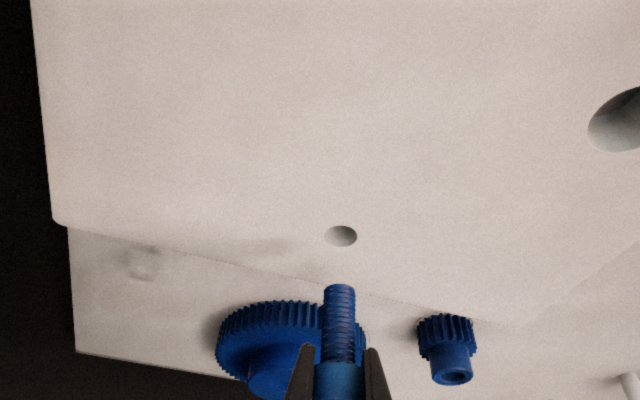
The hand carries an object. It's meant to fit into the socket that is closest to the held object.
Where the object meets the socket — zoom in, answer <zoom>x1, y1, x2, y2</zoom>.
<zoom>200, 140, 460, 400</zoom>
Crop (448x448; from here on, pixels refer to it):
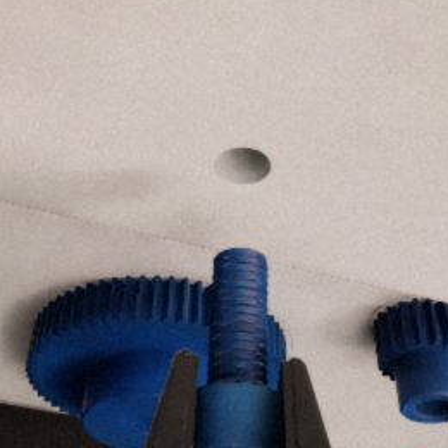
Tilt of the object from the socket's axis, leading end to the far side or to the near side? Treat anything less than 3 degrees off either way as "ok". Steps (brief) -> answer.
If it were straight, the object would be seen about 56° from end-on
It's seen about 61° from end-on
Its back end leans 61 - 56 = 5° to the far side, so its leading end points to the near side
Answer: Near side
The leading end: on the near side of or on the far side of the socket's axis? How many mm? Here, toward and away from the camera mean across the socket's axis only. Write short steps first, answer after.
Leading end at (240, 261), socket at (241, 167)
Gap along the axis ≈ 16.5 mm
Pushed straight in, it lands at (241, 174)
Its miss has a component of 7.4 px to the far side
Scale that way ≈ 4.04 px/mm
Offset = 7.4 / 4.04 = 1.8 mm
Answer: 1.8 mm to the far side
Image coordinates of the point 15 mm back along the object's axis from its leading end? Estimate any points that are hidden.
(237, 361)
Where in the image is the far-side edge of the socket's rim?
(241, 185)
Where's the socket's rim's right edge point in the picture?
(270, 167)
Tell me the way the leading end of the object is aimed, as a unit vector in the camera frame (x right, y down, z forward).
[0.05, -0.76, 0.65]
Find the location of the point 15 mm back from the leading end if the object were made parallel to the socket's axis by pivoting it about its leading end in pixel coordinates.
(240, 357)
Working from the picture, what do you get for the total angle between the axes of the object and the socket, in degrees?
4
